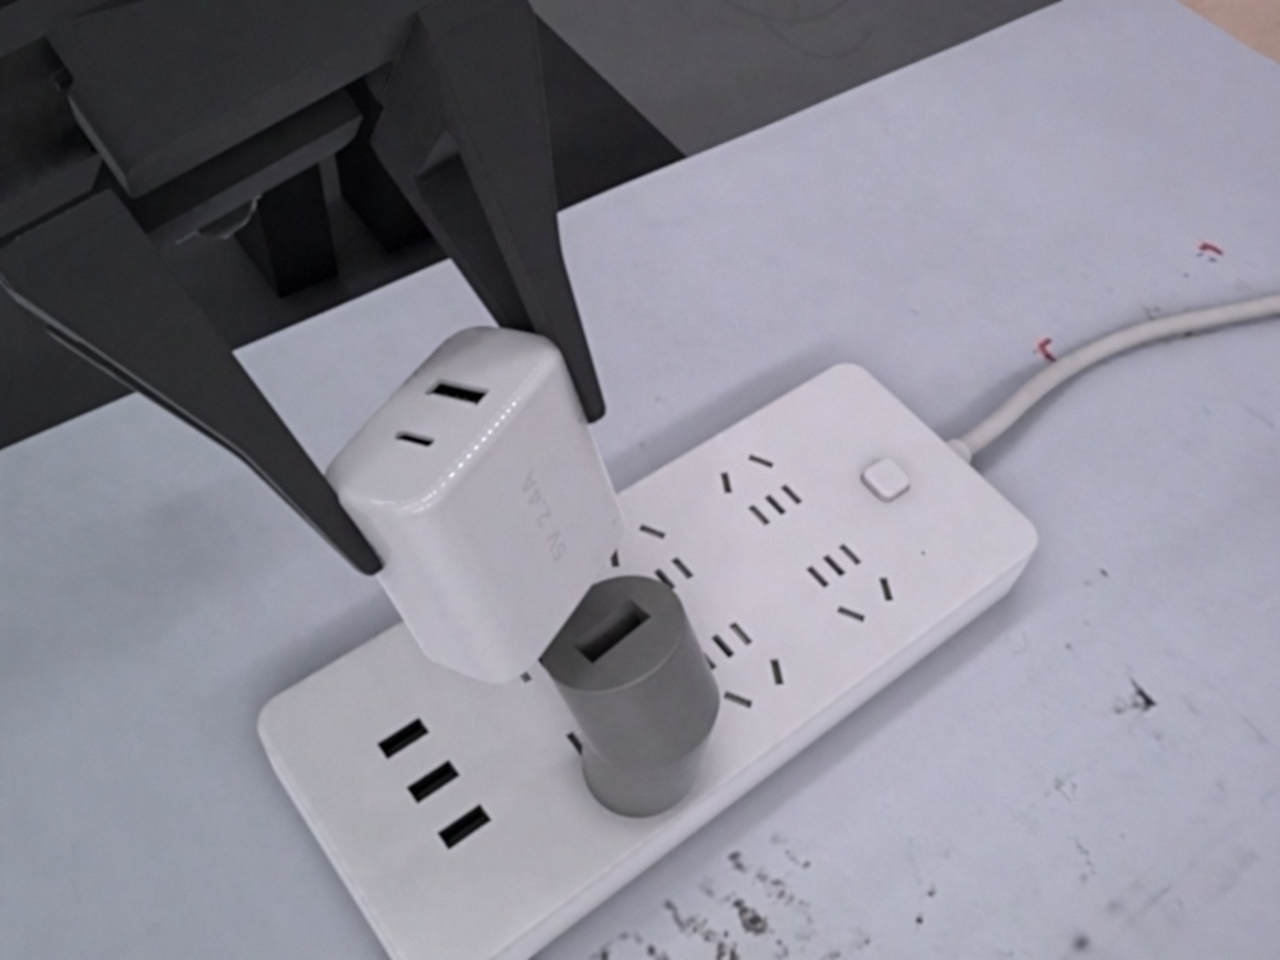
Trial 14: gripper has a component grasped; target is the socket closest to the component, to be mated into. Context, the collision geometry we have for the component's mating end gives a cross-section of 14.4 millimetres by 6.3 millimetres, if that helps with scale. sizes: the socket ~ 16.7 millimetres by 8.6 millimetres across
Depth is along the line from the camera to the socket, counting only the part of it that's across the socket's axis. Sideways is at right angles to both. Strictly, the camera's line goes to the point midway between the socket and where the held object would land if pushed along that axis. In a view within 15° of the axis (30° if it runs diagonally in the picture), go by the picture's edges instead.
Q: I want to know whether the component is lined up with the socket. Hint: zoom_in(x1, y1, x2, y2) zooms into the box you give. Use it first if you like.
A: zoom_in(420, 450, 720, 750)
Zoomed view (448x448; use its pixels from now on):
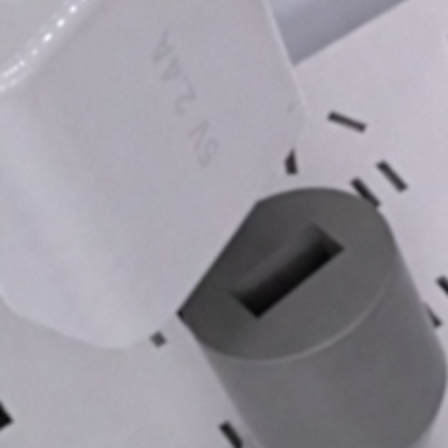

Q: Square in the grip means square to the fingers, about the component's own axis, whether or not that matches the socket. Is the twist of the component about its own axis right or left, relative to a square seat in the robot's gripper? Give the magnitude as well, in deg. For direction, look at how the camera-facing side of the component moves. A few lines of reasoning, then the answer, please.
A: Across its leading end, its midline runs from [167, 310] to [220, 235]
Square in the fingers, that would run from [154, 301] to [233, 243]
So it's rolled about 22° right
Answer: 22° right

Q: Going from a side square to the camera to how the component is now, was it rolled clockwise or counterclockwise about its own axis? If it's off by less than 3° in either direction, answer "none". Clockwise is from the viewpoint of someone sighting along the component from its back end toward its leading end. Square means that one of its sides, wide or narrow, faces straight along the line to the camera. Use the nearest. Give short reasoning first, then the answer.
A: Across its leading end, its midline runs from [167, 310] to [220, 235]
Square to the camera, that would run from [150, 294] to [238, 249]
So it's rolled about 36° counterclockwise
Answer: Counterclockwise

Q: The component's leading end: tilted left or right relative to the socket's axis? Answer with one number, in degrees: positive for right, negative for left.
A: -2

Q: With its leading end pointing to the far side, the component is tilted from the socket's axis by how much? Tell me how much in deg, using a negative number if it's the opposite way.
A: +4

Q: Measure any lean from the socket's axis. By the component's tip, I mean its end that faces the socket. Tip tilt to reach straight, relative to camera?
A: 4° toward the camera.

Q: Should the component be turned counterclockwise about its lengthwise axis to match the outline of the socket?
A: No

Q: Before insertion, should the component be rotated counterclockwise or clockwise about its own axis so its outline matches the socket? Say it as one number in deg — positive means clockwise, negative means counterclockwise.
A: +21
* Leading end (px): [194, 272]
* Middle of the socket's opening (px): [285, 269]
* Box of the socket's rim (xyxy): [226, 221, 346, 320]
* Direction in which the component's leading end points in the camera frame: [0.25, 0.69, 0.68]
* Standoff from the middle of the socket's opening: 4.6 mm
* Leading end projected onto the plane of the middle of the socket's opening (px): [205, 292]
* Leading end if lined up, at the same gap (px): [275, 249]
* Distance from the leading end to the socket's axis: 12.5 mm
